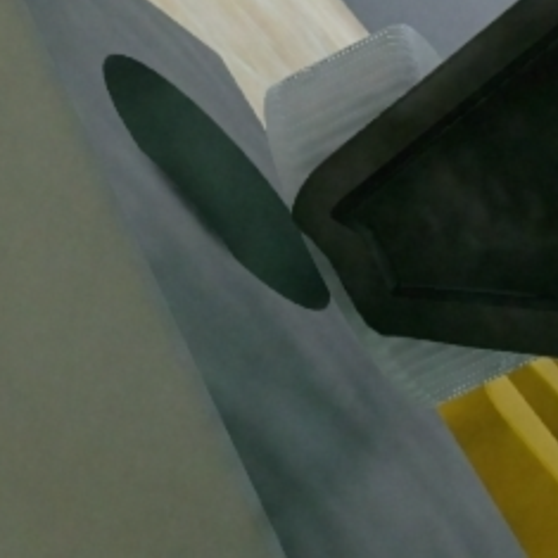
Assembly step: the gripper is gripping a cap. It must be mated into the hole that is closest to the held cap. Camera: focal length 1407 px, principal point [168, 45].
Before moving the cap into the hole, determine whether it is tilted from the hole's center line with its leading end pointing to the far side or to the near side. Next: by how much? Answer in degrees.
3° to the far side
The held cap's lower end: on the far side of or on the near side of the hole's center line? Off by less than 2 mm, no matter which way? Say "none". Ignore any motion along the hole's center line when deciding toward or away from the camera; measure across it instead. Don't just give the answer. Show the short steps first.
Leading end at [354, 241], hole at [218, 177]
Gap along the axis ≈ 7.5 mm
Pushed straight in, it lands at [290, 294]
Its miss has a component of 21.3 px to the near side
Scale that way ≈ 2.72 px/mm
Offset = 21.3 / 2.72 = 7.8 mm
So: near side
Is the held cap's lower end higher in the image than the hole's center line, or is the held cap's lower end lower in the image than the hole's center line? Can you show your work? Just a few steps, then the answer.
Leading end at [354, 241], hole at [218, 177]
Gap along the axis ≈ 7.5 mm
Pushed straight in, it lands at [290, 294]
Its miss has a component of 135.5 px toward the bottom of the picture
Scale that way ≈ 11.06 px/mm
Offset = 135.5 / 11.06 = 12.3 mm
So: lower
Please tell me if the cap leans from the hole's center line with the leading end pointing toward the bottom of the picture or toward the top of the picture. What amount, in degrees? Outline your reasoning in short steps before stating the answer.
Leading end at [354, 241]
10 mm back along its center line: [457, 191]
If it were straight, that would be at [442, 167]
The difference has a component of 28.1 px toward the bottom of the picture
At about 11.95 px/mm, that's 28.1 / 11.95 = 2.4 mm
Its tail end leans asin(2.4 / 10) = 14° that way, so its leading end points toward the top of the picture
So: 14° up
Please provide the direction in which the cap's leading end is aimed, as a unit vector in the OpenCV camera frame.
[-0.84, 0.46, 0.28]
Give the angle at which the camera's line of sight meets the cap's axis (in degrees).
77
